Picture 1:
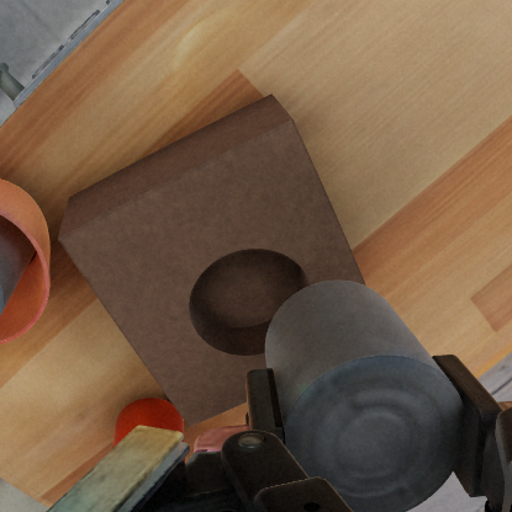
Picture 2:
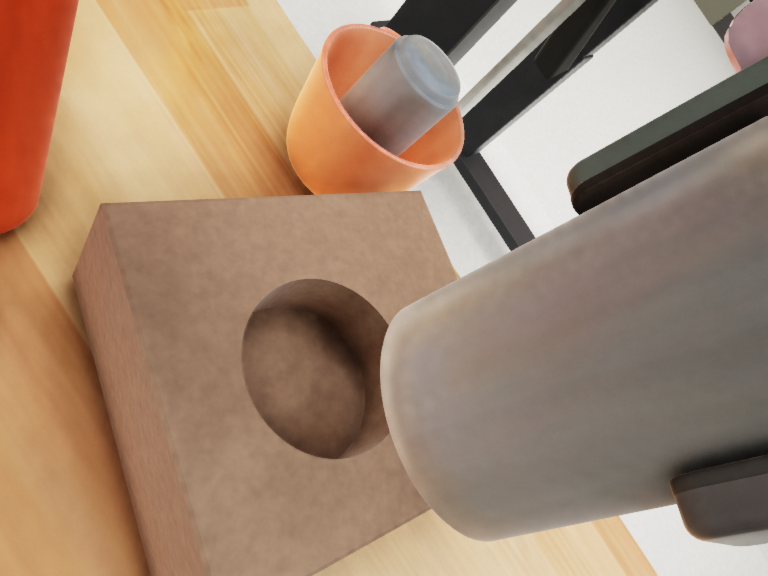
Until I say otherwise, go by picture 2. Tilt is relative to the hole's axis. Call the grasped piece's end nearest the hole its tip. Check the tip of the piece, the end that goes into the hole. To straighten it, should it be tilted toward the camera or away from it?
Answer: Away from it
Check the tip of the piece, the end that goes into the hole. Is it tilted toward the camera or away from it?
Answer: Toward the camera
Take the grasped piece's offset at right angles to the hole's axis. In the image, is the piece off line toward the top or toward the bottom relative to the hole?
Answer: Toward the bottom
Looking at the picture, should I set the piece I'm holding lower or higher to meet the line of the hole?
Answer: higher
